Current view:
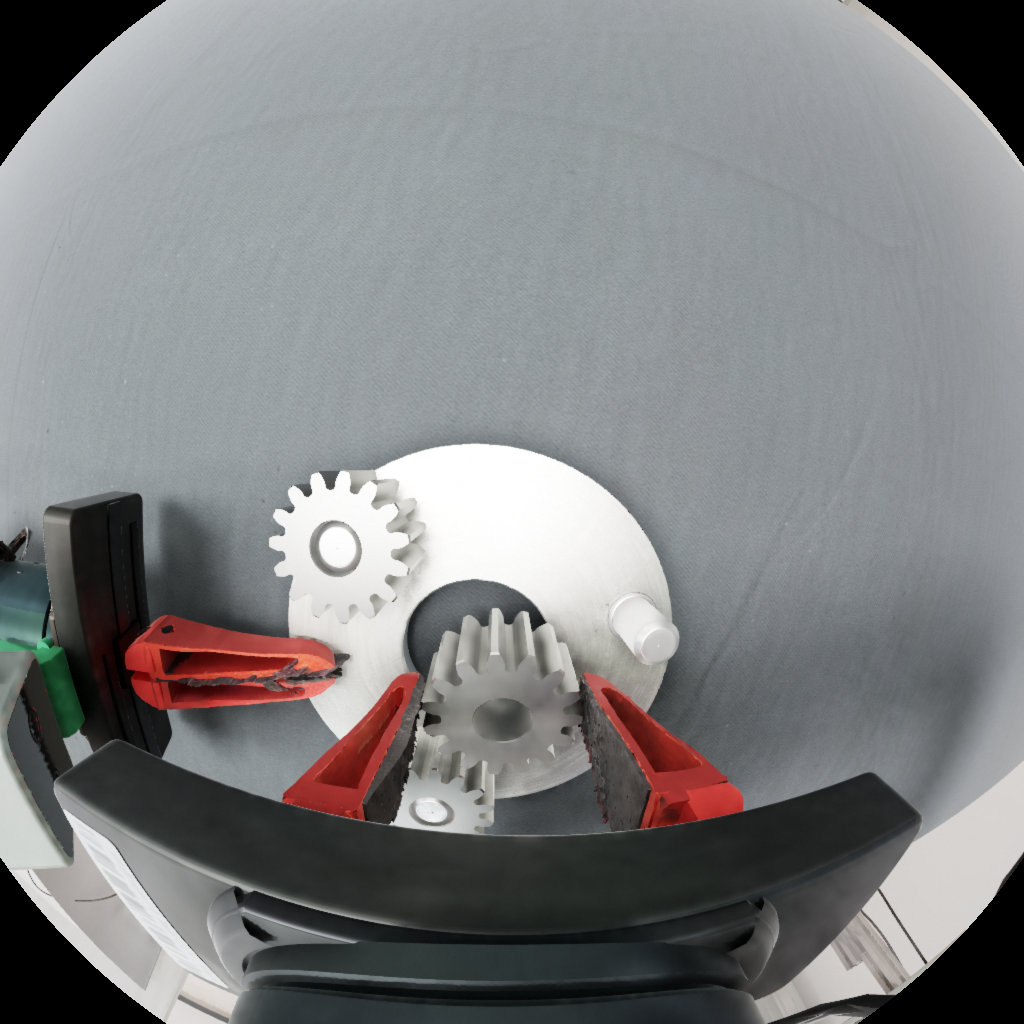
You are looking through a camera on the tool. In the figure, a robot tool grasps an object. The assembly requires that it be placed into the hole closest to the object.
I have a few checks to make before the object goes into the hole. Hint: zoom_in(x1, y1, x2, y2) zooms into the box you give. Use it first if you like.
zoom_in(310, 540, 610, 840)
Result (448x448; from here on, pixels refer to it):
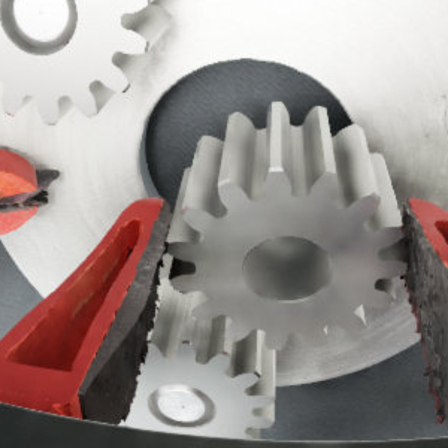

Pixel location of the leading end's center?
[285, 192]

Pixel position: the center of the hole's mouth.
[249, 167]

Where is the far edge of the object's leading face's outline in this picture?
[282, 270]

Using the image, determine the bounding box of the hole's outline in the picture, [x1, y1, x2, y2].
[138, 61, 361, 260]

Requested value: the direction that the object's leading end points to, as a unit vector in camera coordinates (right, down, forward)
[-0.03, -0.21, 0.98]

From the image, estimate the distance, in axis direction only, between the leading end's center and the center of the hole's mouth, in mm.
13 mm

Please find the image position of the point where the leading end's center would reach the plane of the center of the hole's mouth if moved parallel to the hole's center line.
[285, 167]

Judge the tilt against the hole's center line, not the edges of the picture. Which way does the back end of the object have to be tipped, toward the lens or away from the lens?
Toward the lens

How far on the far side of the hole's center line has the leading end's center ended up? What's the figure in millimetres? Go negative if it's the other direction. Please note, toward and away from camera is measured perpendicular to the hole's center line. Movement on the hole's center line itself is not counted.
0
